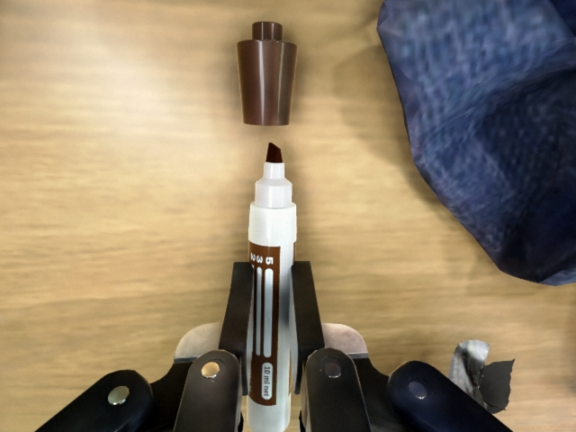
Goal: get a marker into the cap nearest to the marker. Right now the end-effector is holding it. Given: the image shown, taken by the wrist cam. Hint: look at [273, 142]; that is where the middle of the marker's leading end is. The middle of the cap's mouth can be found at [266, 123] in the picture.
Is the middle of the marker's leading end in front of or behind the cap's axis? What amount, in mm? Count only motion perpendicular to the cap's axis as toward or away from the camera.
Can't tell exactly from this view: somewhere between 15.0 mm in front and 3.0 mm behind. A closer look or another angle would help.
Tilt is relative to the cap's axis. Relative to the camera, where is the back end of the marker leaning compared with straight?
Toward the camera
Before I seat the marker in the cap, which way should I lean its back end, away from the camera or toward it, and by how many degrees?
Away from the camera, by 6 degrees.
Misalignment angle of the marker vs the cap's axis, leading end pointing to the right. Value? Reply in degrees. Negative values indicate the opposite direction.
0
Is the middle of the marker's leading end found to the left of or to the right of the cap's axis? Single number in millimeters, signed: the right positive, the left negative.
2.5
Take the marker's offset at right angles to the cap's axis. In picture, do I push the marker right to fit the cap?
No
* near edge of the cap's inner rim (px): [266, 125]
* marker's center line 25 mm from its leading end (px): [272, 215]
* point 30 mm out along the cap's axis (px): [265, 209]
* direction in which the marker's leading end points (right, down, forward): [0.03, -0.97, -0.25]
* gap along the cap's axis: 5.7 mm
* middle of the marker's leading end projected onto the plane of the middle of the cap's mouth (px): [274, 124]
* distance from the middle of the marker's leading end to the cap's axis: 3.6 mm
